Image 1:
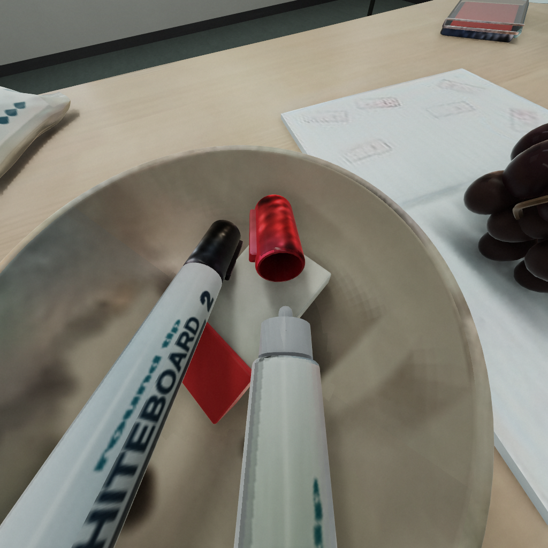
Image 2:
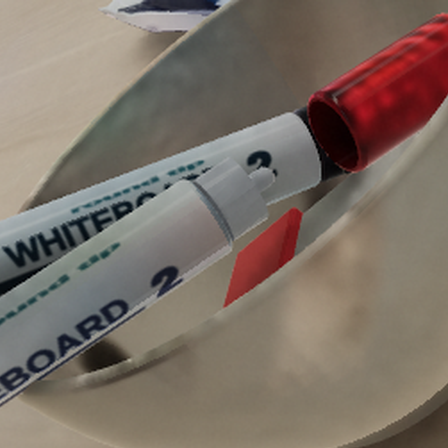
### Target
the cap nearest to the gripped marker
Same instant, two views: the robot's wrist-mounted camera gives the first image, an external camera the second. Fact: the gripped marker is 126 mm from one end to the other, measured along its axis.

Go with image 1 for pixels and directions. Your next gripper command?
Tilt the gripped marker's tail end 7 degrees right and 2 degrees toward the camera, pivoting on its leading end. Move the gripped marker 0.6 mm away from the camera. Then slide it straight in.

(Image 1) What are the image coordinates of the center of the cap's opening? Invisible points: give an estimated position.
(280, 268)

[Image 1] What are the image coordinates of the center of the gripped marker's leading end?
(285, 306)

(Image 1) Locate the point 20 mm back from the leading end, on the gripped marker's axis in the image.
(285, 406)

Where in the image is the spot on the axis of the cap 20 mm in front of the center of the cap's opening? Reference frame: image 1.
(289, 334)

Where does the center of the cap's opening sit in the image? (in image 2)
(333, 135)

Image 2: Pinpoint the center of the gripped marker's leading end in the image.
(272, 171)

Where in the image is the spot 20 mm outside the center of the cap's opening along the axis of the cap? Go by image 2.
(241, 196)

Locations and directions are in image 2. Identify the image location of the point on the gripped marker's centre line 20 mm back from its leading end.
(172, 238)

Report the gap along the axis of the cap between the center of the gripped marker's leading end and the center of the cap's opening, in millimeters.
13.1 mm

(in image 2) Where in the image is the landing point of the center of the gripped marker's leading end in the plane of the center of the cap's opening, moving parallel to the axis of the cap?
(332, 132)

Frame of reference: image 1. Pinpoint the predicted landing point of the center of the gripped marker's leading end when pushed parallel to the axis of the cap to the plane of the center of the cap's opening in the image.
(280, 267)

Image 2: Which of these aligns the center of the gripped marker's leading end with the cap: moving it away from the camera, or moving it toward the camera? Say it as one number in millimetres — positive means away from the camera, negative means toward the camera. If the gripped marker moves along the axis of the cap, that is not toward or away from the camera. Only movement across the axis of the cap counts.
0.1

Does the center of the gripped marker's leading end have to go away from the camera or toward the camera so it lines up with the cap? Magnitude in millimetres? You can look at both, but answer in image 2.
Away, 0.1 mm
